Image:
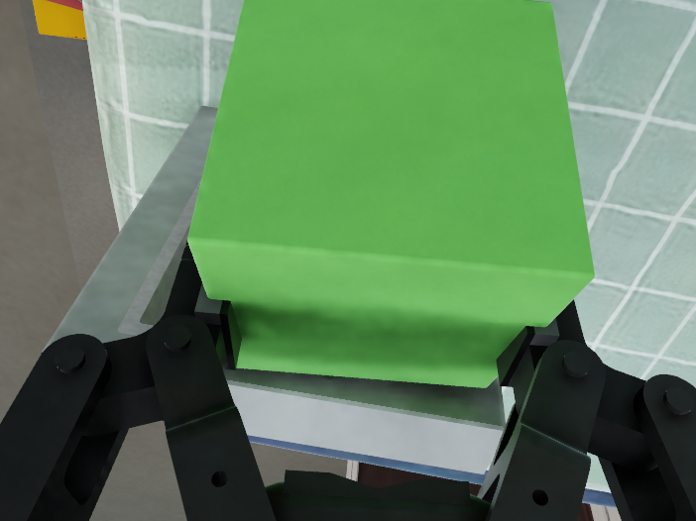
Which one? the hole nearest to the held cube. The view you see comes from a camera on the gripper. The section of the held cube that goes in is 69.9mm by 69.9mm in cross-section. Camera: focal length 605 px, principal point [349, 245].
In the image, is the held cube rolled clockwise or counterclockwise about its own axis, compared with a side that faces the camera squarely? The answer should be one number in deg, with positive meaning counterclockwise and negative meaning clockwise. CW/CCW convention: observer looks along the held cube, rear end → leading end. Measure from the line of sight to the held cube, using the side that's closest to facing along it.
7
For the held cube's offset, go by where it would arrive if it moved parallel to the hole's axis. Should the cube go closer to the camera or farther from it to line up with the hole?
Farther
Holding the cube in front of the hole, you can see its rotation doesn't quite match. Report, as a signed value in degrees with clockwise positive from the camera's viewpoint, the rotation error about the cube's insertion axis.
-4 degrees
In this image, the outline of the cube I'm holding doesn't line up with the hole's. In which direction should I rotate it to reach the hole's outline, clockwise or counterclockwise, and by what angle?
Clockwise, 4°.
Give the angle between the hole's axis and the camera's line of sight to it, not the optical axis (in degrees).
48°
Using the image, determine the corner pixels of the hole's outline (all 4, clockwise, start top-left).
[207, 187], [392, 218], [380, 363], [138, 322]
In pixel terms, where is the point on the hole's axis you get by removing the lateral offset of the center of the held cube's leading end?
[286, 223]
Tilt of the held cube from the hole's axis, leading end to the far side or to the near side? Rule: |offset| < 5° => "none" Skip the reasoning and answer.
Far side
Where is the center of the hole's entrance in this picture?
[282, 263]
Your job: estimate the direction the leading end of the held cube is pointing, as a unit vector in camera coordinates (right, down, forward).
[-0.06, 0.47, 0.88]
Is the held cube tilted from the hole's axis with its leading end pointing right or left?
Right
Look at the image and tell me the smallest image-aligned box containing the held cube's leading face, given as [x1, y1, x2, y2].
[232, 160, 487, 390]
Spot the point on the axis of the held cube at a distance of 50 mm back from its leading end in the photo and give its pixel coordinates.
[387, 168]
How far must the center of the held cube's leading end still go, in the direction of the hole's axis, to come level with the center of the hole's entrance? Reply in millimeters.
17 mm
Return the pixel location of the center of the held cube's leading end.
[367, 265]
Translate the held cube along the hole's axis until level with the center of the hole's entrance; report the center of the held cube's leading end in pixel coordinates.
[359, 305]
